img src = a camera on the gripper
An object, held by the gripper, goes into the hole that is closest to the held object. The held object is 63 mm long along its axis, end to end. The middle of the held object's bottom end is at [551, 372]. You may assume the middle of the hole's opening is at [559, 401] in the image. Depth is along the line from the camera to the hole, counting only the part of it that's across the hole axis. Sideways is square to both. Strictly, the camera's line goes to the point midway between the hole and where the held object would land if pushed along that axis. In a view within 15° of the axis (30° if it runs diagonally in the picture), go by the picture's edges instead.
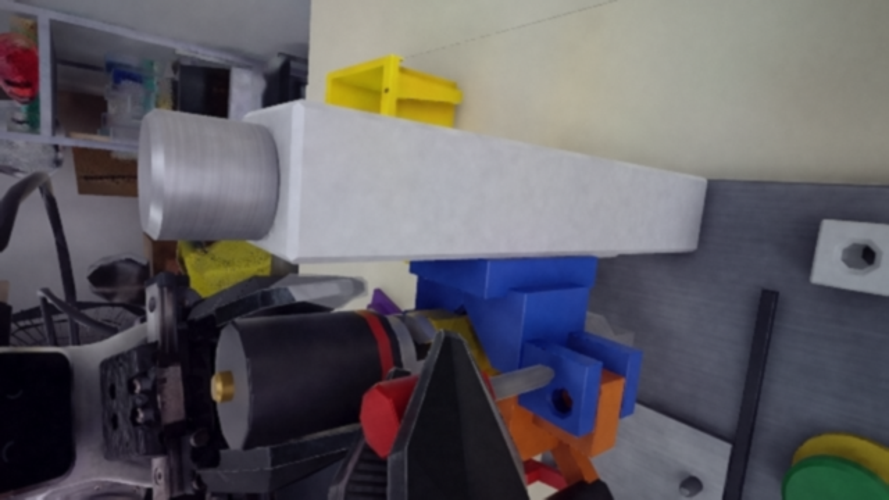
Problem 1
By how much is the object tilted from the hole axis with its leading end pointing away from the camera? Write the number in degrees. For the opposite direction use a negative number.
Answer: +3
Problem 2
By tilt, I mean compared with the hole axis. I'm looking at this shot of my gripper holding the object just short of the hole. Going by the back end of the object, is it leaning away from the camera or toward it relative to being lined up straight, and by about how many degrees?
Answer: Toward the camera, 3°
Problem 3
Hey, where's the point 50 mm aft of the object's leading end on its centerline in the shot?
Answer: [423, 408]
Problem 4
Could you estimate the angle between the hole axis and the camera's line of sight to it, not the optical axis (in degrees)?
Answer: 41°
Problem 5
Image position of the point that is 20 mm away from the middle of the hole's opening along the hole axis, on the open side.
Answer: [513, 417]
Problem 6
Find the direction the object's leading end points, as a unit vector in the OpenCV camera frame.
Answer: [0.75, 0.01, 0.66]
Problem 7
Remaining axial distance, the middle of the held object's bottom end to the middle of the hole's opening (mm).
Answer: 1.1 mm
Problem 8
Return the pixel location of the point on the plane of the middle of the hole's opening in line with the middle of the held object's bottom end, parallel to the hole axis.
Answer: [553, 372]
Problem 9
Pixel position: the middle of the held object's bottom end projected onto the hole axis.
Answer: [556, 402]
